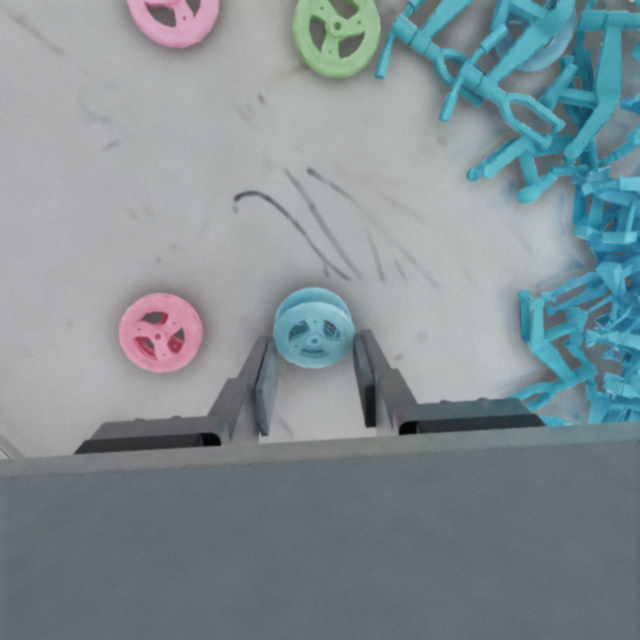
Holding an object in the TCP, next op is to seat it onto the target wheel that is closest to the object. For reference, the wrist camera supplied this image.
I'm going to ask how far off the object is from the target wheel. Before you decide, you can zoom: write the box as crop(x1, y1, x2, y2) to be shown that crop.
crop(250, 260, 390, 400)
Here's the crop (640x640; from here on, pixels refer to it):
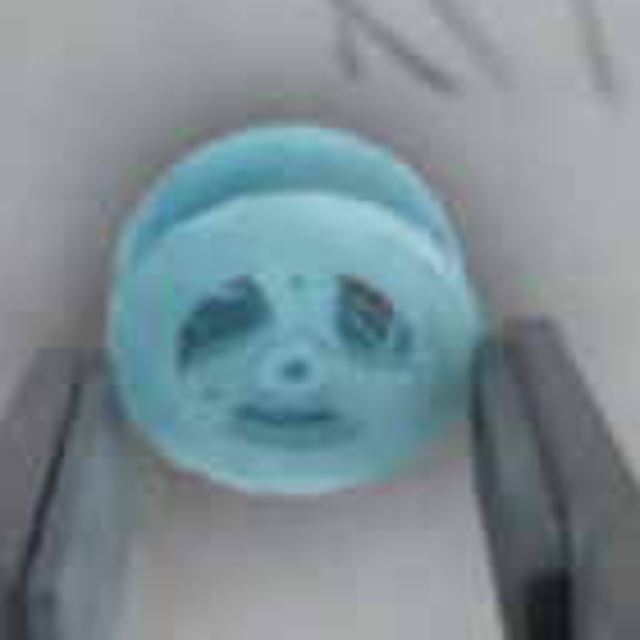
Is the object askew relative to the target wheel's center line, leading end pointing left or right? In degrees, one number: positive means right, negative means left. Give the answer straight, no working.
7
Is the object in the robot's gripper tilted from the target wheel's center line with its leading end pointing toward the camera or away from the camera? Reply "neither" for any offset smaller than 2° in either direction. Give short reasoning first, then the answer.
If it were straight, the object would be seen about 16° from end-on
It's seen about 40° from end-on
Its tail end leans 40 - 16 = 24° away from the camera, so its leading end points toward the camera
Answer: Toward
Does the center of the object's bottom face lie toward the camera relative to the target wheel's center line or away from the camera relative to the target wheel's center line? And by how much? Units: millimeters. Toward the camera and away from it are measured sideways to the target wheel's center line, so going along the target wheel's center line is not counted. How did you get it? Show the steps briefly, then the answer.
Leading end at (293, 331), target wheel at (289, 307)
Gap along the axis ≈ 5.7 mm
Pushed straight on, it lands at (290, 313)
Its miss has a component of 5.7 px away from the camera
Scale that way ≈ 11.22 px/mm
Offset = 5.7 / 11.22 = 0.5 mm
Answer: 0.5 mm away
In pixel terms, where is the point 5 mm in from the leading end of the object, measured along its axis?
(294, 370)
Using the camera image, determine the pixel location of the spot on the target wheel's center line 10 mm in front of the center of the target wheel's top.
(296, 339)
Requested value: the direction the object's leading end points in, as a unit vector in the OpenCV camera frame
[-0.03, -0.62, 0.79]
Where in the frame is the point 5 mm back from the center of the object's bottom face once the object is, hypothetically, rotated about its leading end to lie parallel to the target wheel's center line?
(297, 347)
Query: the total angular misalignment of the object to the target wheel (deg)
24
